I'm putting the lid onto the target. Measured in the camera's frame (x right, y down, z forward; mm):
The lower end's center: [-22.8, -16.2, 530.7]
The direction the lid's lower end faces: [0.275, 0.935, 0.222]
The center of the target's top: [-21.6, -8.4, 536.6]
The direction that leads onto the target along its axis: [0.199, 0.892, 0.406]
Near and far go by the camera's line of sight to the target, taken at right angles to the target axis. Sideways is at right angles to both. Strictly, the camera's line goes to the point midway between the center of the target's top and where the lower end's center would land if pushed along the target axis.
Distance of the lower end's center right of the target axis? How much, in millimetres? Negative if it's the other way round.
0
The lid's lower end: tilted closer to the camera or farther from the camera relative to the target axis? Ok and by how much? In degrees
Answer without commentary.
11° closer
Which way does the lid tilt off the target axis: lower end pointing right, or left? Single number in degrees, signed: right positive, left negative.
+3
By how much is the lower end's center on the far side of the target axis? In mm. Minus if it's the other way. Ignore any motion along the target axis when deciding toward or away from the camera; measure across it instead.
-2
